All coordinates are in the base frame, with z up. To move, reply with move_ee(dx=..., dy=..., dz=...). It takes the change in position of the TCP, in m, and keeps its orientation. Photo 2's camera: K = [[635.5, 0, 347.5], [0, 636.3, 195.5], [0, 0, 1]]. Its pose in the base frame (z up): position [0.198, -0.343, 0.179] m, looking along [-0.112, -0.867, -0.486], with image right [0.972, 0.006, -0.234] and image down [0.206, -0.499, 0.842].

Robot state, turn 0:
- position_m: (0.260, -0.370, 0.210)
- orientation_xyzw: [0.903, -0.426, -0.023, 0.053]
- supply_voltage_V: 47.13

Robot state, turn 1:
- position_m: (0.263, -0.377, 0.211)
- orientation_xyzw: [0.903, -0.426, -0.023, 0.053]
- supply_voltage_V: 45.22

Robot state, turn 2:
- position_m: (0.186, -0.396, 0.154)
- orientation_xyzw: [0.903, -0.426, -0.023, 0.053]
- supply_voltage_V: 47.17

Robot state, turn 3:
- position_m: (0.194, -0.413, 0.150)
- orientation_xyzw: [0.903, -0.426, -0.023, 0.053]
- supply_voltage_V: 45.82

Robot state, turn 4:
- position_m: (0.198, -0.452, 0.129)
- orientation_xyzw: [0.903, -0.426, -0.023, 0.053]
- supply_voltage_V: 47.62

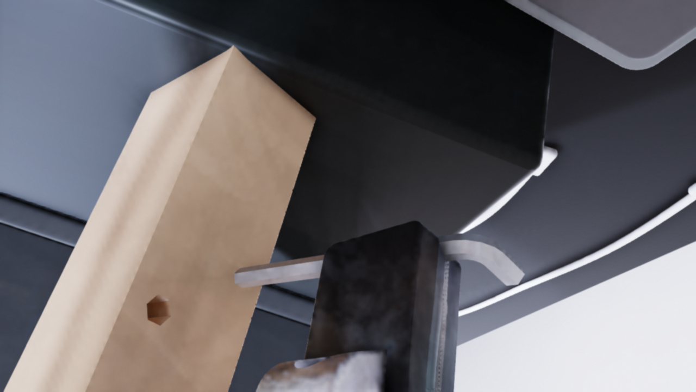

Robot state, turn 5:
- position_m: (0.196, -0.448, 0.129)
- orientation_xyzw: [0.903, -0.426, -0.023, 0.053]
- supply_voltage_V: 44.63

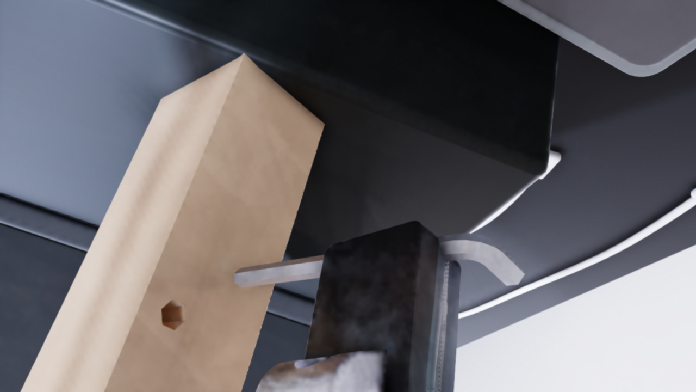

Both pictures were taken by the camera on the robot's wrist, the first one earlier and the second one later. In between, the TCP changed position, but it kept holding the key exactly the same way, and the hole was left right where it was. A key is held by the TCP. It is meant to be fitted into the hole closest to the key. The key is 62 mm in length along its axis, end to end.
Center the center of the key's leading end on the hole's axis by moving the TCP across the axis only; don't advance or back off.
move_ee(dx=0.004, dy=-0.004, dz=0.005)
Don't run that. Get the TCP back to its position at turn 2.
move_ee(dx=-0.010, dy=0.052, dz=0.025)
